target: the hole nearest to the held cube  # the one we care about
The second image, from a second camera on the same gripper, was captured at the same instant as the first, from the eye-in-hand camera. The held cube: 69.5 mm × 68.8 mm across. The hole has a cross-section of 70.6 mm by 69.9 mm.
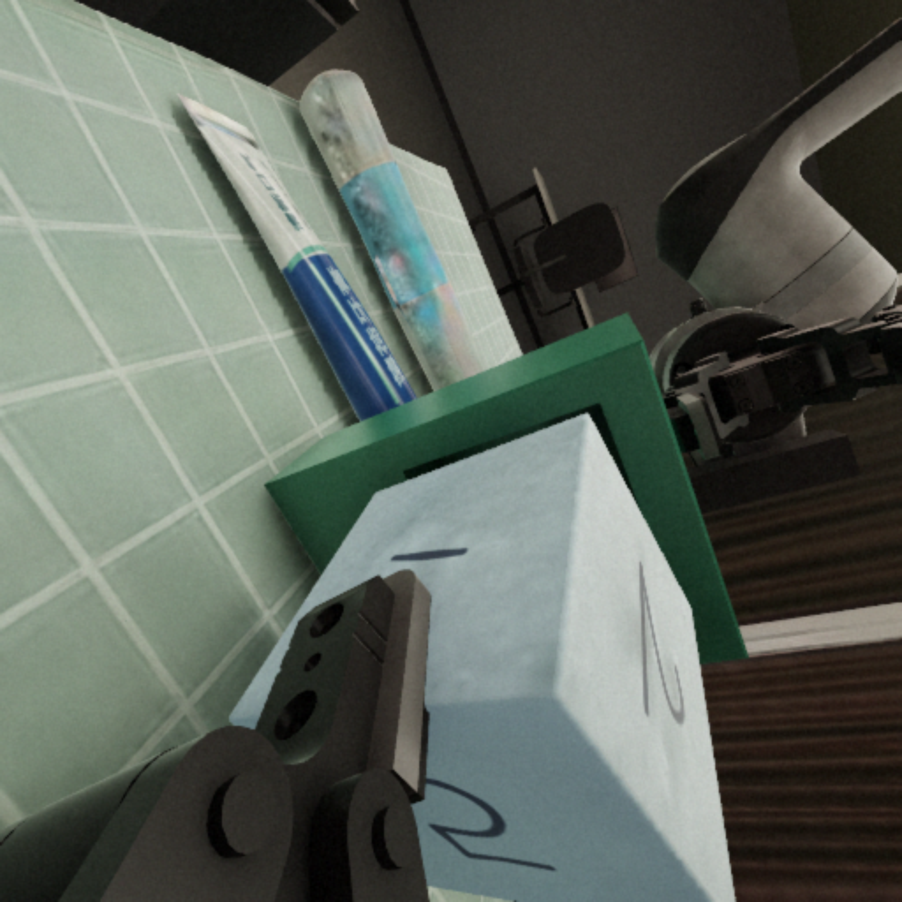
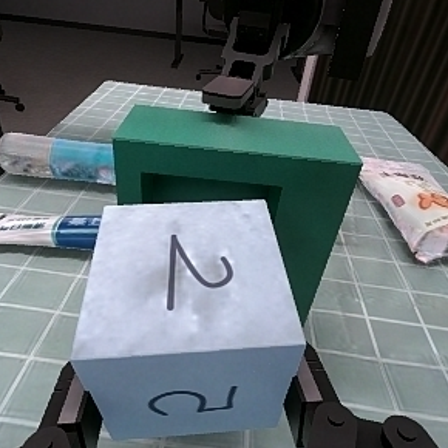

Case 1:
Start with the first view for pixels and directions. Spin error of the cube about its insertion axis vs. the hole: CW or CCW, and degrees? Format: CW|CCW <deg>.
CCW 5
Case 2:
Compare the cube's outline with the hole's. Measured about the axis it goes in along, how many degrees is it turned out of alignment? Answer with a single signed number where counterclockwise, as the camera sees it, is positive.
+5 degrees
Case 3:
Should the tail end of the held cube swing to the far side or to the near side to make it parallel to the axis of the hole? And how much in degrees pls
10° to the near side
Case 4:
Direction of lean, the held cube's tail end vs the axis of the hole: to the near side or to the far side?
Far side
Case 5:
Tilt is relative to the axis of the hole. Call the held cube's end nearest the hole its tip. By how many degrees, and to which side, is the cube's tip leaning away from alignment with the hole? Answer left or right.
2 degrees, right
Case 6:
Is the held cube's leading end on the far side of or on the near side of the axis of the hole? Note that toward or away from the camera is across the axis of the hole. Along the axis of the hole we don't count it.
Near side
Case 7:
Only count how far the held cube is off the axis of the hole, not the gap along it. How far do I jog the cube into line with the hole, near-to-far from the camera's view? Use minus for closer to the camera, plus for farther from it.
+8 mm
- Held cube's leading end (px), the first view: (527, 547)
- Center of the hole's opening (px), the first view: (533, 528)
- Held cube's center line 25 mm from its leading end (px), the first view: (512, 617)
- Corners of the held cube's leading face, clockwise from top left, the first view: (374, 492), (588, 410), (692, 607), (487, 637)
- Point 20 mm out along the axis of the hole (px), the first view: (527, 564)
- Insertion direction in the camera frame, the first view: [0.24, -0.41, 0.88]
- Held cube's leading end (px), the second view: (188, 256)
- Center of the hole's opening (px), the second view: (206, 235)
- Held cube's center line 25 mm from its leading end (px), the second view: (190, 297)
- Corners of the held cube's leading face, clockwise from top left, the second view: (103, 205), (265, 198), (252, 294), (128, 302)
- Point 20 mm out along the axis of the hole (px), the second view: (204, 259)
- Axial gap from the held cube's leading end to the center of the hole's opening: 2.3 cm
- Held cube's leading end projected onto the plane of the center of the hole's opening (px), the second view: (193, 229)
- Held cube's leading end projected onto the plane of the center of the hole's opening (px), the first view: (534, 507)
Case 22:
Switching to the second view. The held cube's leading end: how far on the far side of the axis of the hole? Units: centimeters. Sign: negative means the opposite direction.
-0.3
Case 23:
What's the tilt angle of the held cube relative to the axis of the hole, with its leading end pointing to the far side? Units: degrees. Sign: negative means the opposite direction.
-6
